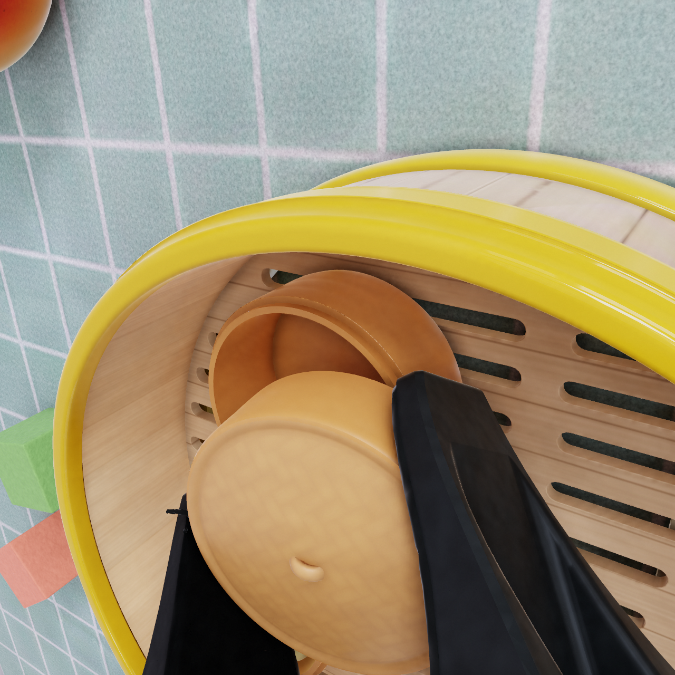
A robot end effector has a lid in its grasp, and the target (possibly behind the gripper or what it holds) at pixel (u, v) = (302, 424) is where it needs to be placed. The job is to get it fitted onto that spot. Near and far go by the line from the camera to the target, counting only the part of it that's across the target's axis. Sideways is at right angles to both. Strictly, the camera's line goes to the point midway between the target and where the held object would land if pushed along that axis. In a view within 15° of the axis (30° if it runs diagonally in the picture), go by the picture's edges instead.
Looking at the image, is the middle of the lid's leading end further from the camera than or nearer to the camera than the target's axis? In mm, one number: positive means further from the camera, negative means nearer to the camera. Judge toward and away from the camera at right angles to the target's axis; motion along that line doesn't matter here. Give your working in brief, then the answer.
Leading end at (352, 499), target at (302, 424)
Gap along the axis ≈ 7.9 mm
Pushed straight on, it lands at (370, 479)
Its miss has a component of 13.7 px nearer to the camera
Scale that way ≈ 3.03 px/mm
Offset = 13.7 / 3.03 = 4.5 mm
Final answer: -4.5
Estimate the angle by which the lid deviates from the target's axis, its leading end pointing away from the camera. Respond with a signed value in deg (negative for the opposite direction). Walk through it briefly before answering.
If it were straight, the lid would be seen about 48° from end-on
It's seen about 45° from end-on
Its tail end leans 48 - 45 = 3° nearer to the camera, so its leading end points further from the camera
Final answer: 3
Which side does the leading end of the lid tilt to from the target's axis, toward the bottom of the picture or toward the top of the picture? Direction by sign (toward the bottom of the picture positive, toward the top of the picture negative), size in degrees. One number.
-6
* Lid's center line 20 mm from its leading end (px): (310, 562)
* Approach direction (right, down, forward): [0.53, -0.36, 0.77]
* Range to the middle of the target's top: 14.9 cm
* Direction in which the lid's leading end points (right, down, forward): [0.42, -0.39, 0.82]
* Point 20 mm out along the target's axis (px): (247, 468)
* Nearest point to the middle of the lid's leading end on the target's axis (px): (281, 440)
